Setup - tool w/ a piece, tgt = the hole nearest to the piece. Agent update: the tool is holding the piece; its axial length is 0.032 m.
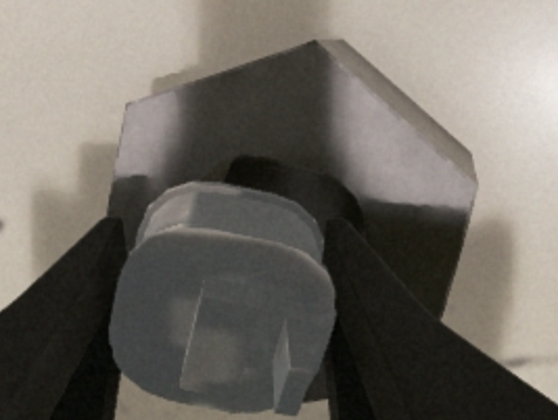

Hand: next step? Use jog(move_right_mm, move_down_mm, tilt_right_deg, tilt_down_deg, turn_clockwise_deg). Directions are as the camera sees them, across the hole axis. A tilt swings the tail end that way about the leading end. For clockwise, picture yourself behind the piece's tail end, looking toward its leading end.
jog(4.6, -0.8, -16, -8, 0)
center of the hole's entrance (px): (270, 246)
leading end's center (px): (225, 269)
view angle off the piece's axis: 27 deg
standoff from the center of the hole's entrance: 12.5 mm
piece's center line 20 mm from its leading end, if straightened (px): (182, 311)
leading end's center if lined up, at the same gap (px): (252, 267)
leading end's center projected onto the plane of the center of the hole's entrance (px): (246, 248)
